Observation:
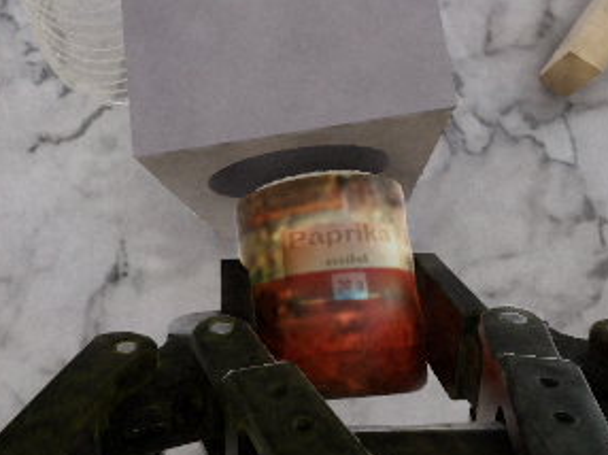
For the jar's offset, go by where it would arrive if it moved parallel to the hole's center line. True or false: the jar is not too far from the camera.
False

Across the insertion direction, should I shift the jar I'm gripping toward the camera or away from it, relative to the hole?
I should shift it toward the camera.

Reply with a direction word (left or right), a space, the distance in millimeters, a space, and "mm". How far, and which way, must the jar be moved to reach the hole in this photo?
left 3.9 mm

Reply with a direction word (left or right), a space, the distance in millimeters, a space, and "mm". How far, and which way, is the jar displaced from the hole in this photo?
right 3.9 mm

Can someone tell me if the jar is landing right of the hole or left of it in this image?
It's landing right of it.

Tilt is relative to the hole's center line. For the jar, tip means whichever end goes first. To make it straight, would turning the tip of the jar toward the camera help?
Yes
